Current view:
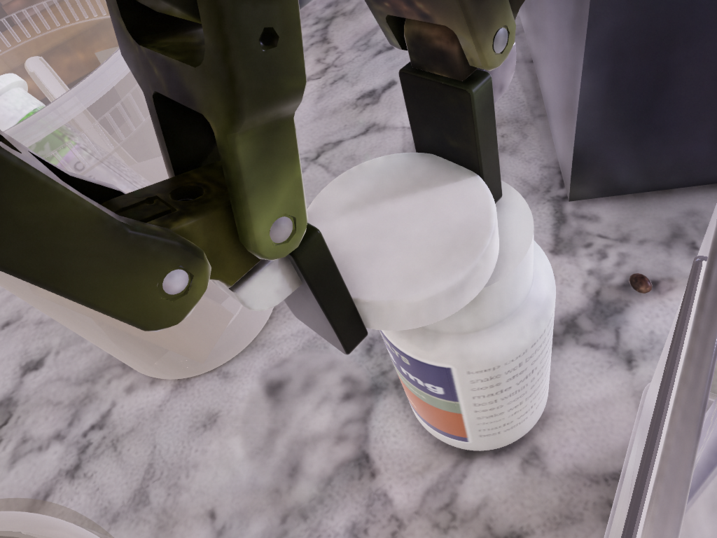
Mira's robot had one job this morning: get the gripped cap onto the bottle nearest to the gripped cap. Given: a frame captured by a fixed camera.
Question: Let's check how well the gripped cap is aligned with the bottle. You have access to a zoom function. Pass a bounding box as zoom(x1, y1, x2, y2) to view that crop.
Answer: zoom(150, 98, 590, 538)
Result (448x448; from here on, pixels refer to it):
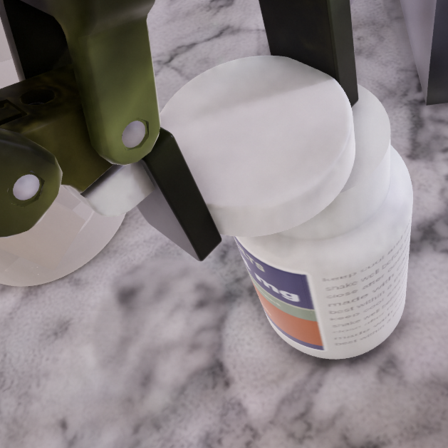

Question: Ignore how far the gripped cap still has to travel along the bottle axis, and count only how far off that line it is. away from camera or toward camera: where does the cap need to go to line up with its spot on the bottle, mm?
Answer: away from camera, 5.9 mm

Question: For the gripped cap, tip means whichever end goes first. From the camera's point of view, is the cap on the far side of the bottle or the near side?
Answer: The near side

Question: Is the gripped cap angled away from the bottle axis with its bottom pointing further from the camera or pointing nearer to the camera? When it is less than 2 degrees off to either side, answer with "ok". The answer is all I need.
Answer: ok

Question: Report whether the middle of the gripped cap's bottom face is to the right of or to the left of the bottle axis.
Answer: left

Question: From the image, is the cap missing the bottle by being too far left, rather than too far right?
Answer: Yes
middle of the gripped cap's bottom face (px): (256, 153)
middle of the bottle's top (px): (305, 132)
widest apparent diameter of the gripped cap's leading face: 194 px
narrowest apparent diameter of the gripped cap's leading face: 148 px
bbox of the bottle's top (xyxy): [225, 74, 389, 199]
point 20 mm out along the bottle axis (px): (296, 73)
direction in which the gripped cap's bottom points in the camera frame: [0.24, 0.60, 0.77]
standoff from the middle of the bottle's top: 3.0 mm
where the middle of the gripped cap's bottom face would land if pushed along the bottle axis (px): (258, 161)
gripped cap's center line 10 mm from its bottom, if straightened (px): (248, 126)
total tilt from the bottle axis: 1 degree
